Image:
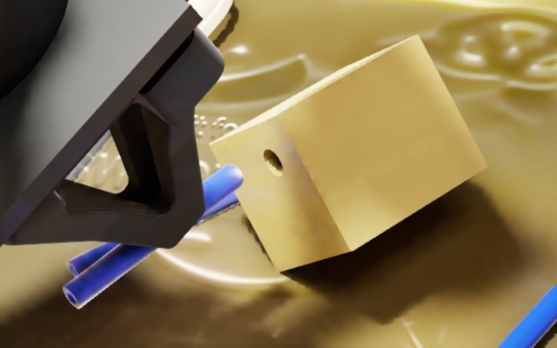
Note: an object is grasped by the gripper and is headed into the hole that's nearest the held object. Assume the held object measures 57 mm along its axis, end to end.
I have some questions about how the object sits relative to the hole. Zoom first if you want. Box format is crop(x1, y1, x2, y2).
crop(170, 80, 290, 200)
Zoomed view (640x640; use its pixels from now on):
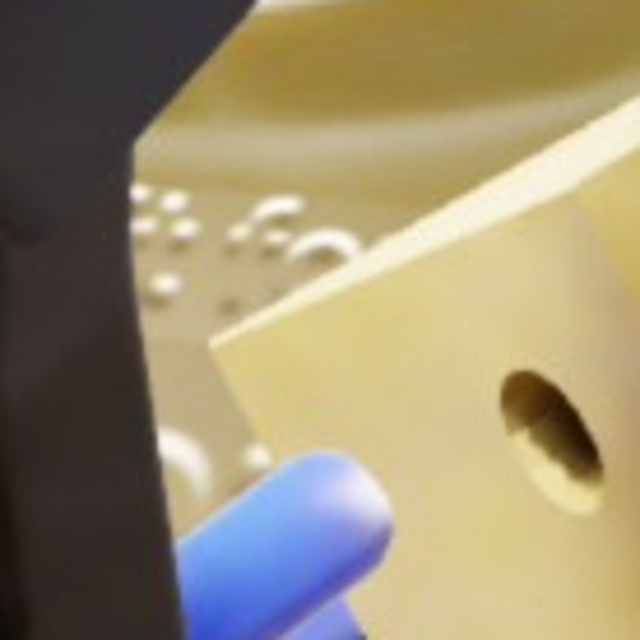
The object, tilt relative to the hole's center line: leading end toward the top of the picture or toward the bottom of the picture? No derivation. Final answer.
up
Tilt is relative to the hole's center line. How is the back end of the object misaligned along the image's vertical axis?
Tilted down
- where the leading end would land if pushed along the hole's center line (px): (536, 390)
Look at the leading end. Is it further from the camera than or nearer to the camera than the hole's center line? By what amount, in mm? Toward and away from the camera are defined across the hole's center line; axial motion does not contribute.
nearer, 1.3 mm
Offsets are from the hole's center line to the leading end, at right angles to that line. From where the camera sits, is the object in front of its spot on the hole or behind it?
in front
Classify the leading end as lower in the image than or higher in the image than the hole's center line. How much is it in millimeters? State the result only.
higher, 2.6 mm
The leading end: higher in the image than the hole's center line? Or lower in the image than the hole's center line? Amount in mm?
higher, 2.6 mm
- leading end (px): (365, 490)
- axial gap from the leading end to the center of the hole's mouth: 11.1 mm
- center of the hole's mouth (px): (552, 441)
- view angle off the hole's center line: 62 degrees
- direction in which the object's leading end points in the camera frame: [0.74, -0.57, 0.36]
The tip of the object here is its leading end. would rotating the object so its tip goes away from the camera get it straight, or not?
yes
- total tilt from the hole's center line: 9 degrees
